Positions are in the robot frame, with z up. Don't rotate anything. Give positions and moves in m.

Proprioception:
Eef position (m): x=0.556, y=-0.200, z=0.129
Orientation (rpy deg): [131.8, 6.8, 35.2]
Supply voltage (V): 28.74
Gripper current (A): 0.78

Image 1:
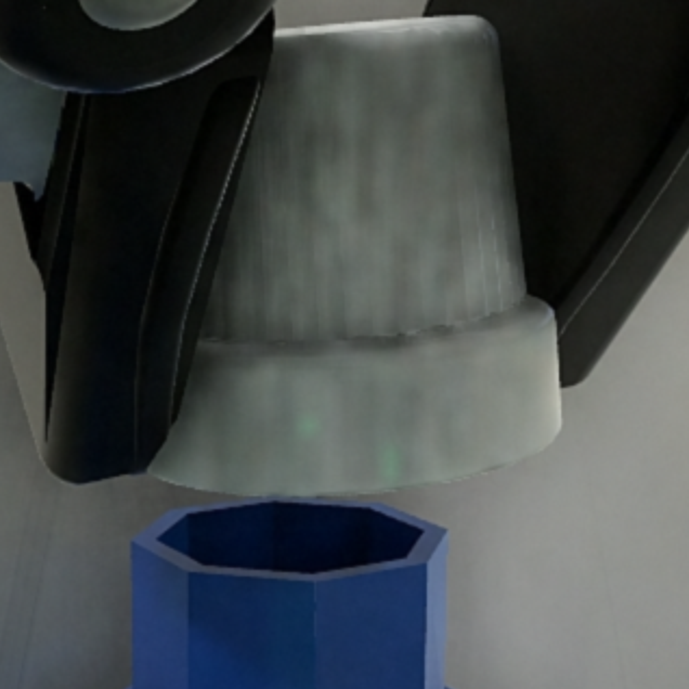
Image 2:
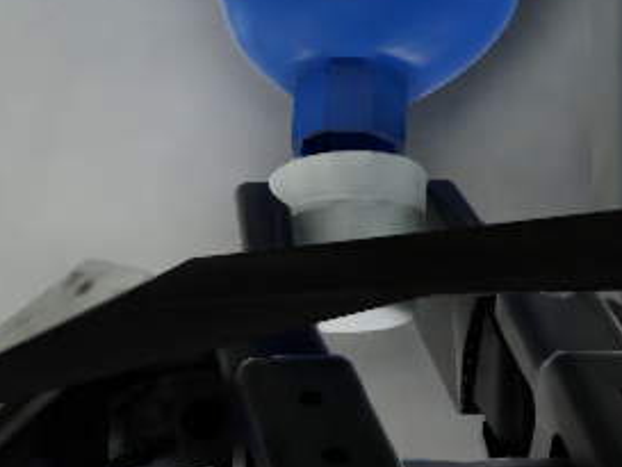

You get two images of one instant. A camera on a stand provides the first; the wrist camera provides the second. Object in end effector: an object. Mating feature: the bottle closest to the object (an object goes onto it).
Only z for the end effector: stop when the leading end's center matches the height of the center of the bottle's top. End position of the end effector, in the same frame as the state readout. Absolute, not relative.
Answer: x=0.556, y=-0.200, z=0.122
